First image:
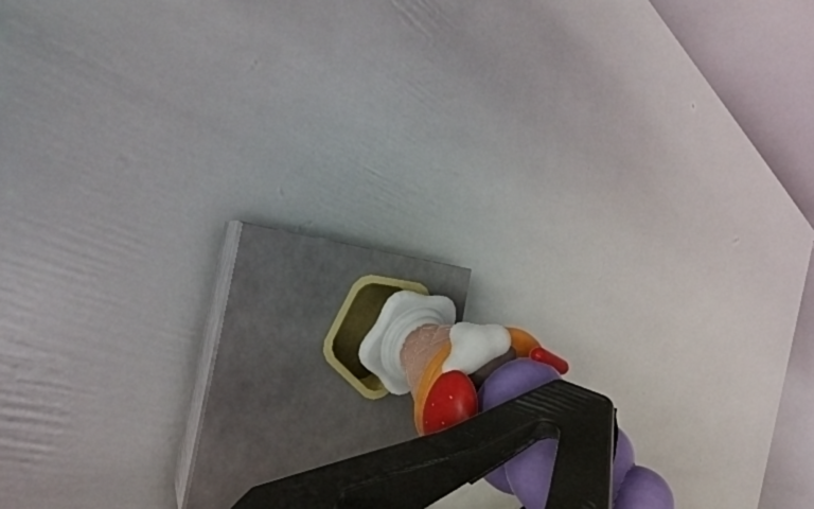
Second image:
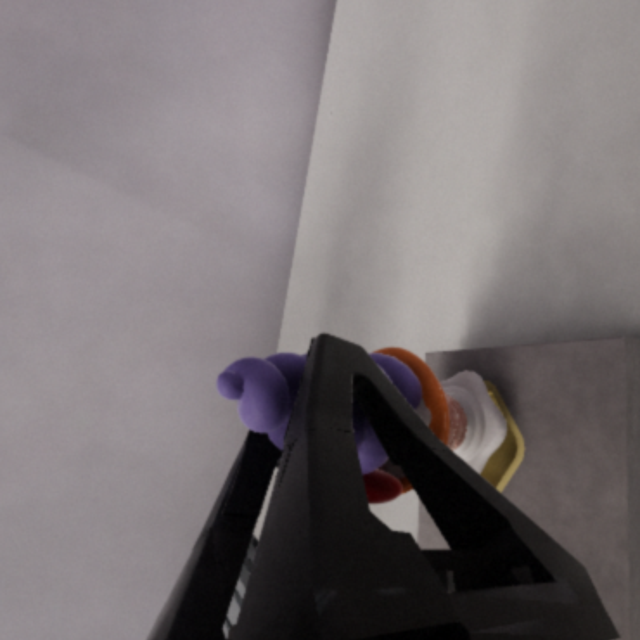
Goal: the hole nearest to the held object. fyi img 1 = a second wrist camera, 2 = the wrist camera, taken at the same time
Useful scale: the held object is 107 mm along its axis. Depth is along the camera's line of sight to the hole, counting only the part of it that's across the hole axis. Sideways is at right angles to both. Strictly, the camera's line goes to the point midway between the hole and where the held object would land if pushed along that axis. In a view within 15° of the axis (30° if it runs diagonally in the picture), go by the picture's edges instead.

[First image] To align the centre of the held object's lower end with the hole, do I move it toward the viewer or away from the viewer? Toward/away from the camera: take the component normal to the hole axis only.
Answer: Toward

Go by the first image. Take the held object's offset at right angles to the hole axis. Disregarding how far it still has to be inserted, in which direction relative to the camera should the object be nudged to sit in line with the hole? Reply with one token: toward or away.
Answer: toward

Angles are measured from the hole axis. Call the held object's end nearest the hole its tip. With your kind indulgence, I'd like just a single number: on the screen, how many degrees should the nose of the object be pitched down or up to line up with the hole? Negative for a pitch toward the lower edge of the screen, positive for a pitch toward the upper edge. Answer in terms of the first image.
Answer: -8.9°

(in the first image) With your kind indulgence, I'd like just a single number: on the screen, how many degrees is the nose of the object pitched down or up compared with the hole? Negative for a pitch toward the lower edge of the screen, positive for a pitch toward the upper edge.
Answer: +8.9°
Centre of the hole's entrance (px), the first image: (385, 334)
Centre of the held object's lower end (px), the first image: (409, 339)
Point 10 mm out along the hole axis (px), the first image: (398, 340)
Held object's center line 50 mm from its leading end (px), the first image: (498, 405)
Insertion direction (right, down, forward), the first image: [-0.53, -0.06, 0.84]
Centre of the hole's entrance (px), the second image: (472, 441)
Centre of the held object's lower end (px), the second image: (459, 424)
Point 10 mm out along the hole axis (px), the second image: (455, 442)
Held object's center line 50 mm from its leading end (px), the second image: (371, 422)
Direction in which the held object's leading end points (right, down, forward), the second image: [0.66, 0.15, 0.74]
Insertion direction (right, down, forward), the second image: [0.77, 0.12, 0.62]
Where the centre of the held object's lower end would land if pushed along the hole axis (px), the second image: (472, 425)
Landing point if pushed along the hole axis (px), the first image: (399, 335)

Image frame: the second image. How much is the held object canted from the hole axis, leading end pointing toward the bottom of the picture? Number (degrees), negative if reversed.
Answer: 0.3

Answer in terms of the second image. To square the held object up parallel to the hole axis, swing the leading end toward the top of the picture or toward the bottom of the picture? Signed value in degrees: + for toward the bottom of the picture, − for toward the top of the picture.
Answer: -0.3
